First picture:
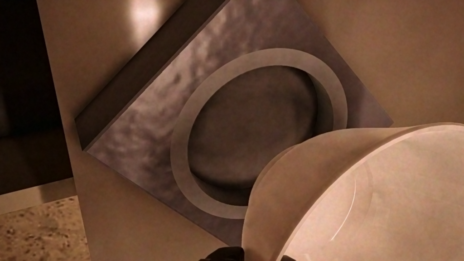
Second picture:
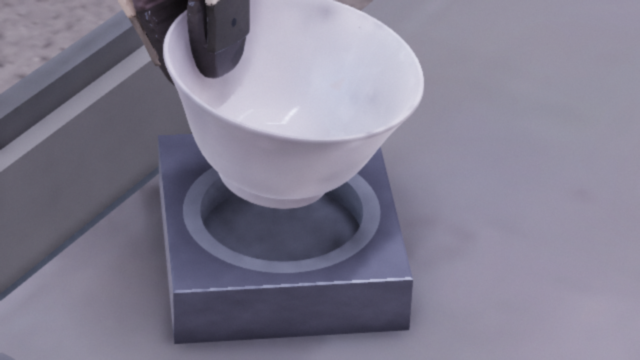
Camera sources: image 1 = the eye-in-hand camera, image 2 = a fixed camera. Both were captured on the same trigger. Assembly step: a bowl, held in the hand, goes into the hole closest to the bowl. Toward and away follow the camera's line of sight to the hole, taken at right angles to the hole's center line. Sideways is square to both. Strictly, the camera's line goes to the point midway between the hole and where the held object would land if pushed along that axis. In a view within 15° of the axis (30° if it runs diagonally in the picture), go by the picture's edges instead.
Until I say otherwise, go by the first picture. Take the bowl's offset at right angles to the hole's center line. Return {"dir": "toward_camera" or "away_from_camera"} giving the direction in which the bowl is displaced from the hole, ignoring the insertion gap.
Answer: {"dir": "away_from_camera"}

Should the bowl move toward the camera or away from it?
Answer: toward

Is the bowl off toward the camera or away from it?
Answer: away

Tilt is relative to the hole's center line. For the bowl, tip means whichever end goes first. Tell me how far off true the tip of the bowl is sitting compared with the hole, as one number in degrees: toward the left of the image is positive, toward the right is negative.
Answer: 8°

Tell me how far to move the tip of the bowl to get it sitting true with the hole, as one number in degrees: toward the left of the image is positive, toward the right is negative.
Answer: -8°

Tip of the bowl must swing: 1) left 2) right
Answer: 2
